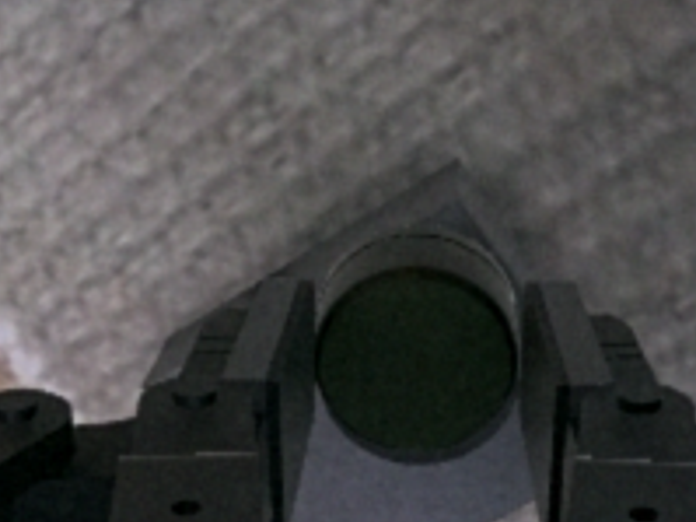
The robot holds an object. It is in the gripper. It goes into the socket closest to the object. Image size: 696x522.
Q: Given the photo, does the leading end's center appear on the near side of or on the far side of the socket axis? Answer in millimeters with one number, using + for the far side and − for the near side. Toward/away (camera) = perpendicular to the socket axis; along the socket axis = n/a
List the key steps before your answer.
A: Leading end at [417, 317], socket at [418, 380]
Gap along the axis ≈ 15.8 mm
Pushed straight in, it lands at [419, 280]
Its miss has a component of 100.6 px to the near side
Scale that way ≈ 5.14 px/mm
Offset = 100.6 / 5.14 = 19.6 mm
Answer: -19.6
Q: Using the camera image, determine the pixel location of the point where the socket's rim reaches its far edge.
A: [414, 465]
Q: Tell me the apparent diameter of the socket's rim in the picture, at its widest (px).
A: 200 px
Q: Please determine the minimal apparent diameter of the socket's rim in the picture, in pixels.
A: 175 px
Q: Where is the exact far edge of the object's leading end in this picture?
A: [413, 404]
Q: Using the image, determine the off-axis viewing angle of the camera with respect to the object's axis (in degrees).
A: 24 degrees
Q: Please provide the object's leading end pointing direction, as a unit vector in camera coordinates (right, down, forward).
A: [0.02, -0.20, 0.98]
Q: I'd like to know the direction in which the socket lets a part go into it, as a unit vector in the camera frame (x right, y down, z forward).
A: [0.03, -0.20, 0.98]
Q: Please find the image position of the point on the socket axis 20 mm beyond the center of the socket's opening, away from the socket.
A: [415, 436]
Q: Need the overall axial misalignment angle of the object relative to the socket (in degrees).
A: 0 degrees
